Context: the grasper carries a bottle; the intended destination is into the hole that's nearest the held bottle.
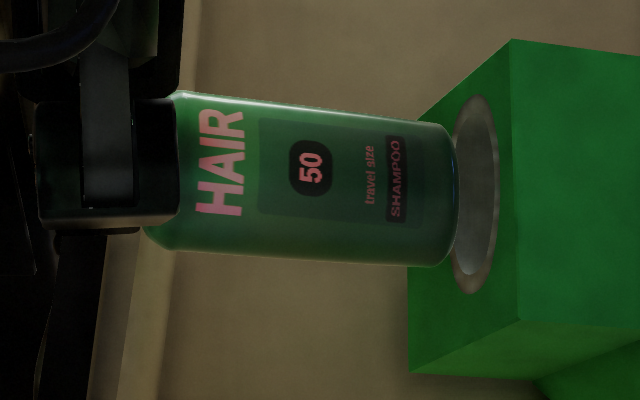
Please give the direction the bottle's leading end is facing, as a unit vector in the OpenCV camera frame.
[0.94, 0.09, 0.33]
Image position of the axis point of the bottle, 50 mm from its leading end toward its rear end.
(270, 178)
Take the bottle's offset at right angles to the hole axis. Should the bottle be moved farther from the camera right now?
No
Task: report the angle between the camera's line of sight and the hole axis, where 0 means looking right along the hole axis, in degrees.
67°
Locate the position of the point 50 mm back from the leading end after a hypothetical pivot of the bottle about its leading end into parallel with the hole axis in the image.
(268, 177)
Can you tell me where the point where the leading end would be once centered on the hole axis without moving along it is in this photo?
(450, 191)
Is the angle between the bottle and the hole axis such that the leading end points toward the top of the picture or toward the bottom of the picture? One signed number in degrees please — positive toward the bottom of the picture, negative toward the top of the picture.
0
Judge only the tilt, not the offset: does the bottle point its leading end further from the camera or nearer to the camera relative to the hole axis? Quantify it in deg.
further, 1°
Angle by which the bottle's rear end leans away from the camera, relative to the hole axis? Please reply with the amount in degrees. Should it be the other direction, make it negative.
-1
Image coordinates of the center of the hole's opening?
(471, 193)
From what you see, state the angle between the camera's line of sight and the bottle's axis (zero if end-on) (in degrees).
66°
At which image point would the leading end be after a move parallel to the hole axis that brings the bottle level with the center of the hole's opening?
(464, 198)
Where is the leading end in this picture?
(443, 196)
